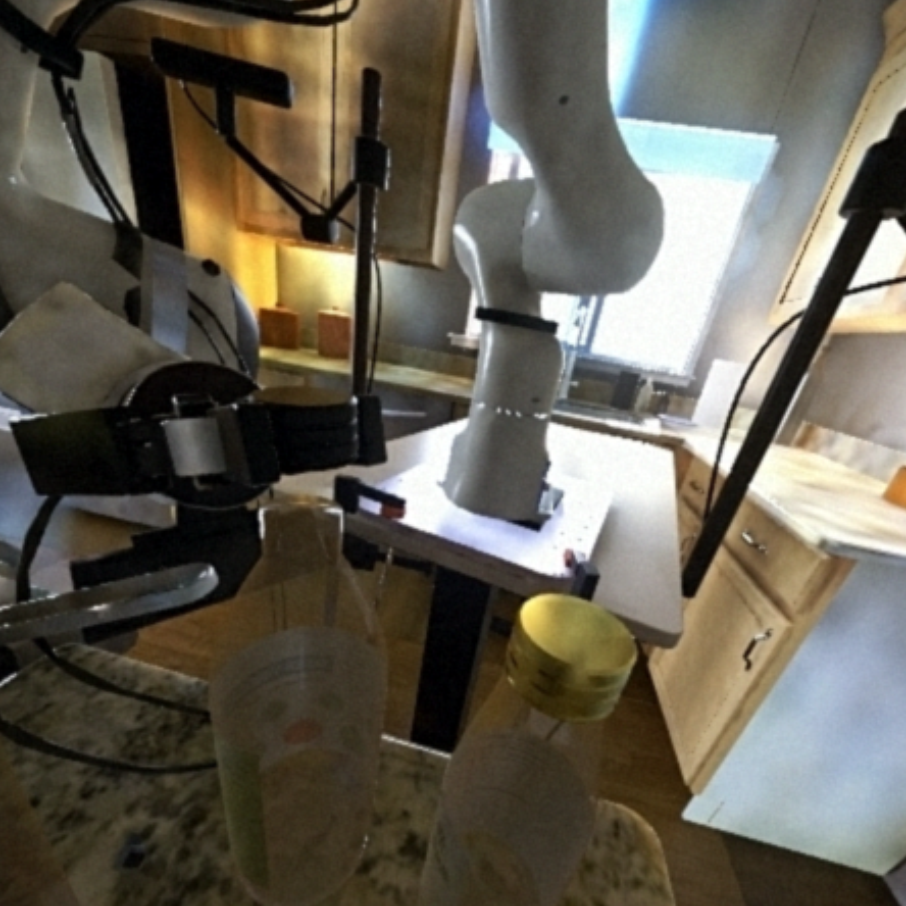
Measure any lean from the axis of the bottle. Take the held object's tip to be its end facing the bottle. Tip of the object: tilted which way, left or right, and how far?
3.9° to the right

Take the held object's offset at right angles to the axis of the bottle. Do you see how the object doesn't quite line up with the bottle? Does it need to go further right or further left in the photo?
It needs to go further left.
